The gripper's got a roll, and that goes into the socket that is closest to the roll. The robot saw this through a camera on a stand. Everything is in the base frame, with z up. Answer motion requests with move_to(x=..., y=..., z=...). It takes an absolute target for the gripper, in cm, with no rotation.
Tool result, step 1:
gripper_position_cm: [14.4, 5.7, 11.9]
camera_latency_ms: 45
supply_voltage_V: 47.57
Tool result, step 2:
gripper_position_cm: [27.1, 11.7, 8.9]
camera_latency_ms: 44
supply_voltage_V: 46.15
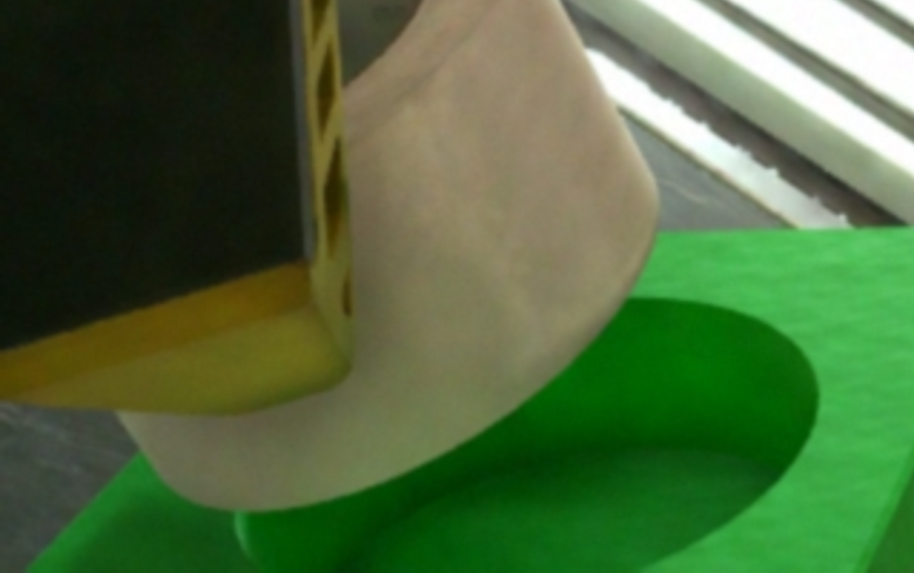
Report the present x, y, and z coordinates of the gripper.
[27.1, 11.7, 8.9]
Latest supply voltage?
46.15 V
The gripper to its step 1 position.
move_to(x=14.4, y=5.7, z=11.9)
